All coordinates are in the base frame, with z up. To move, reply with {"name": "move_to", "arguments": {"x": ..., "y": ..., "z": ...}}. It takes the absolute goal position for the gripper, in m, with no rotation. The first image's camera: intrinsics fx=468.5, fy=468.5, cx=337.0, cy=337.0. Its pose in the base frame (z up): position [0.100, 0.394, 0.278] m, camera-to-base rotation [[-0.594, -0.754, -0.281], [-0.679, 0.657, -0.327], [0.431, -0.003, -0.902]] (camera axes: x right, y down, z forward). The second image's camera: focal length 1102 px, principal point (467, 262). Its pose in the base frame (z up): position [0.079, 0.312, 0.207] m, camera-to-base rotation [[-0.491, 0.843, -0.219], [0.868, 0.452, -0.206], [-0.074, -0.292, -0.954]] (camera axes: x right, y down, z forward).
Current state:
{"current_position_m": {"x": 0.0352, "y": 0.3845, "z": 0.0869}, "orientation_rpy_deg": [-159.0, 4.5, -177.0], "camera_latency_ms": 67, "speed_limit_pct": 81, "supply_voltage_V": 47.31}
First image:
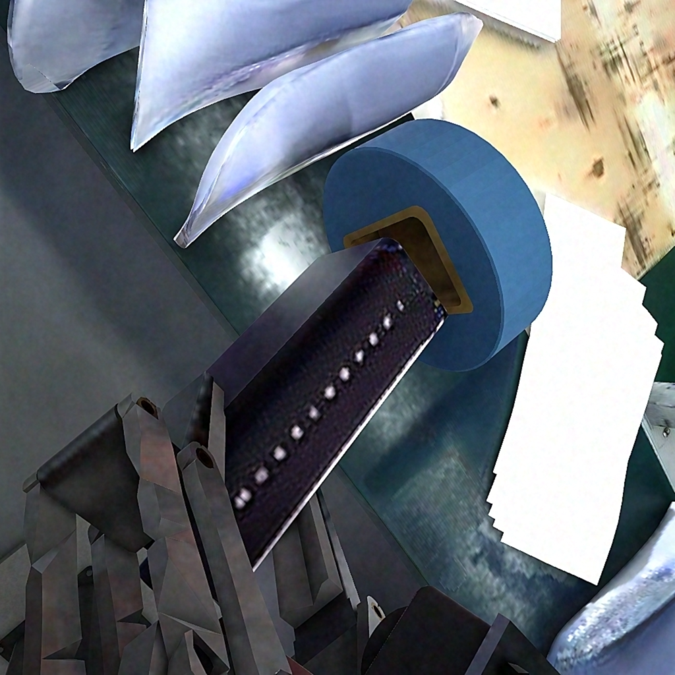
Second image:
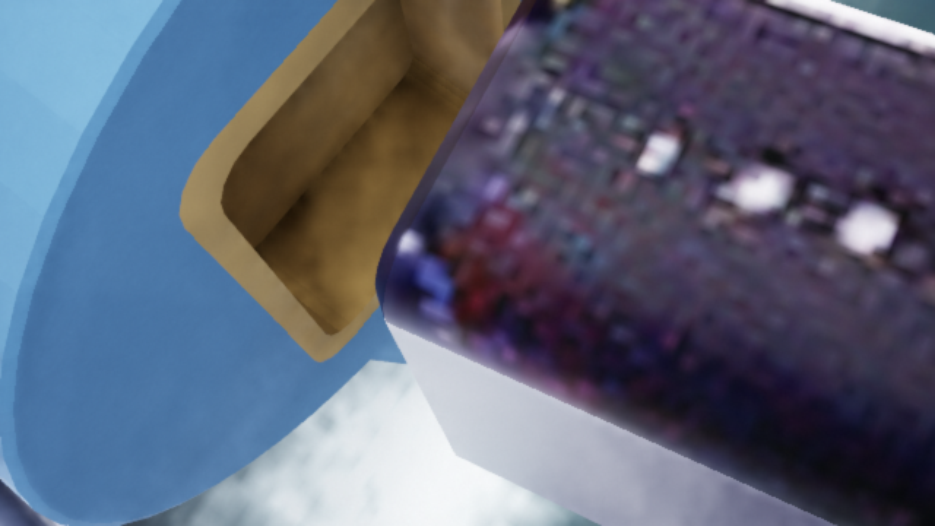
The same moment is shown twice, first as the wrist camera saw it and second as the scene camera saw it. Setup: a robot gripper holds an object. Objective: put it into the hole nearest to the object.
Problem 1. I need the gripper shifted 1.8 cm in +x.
{"name": "move_to", "arguments": {"x": 0.0532, "y": 0.3845, "z": 0.0869}}
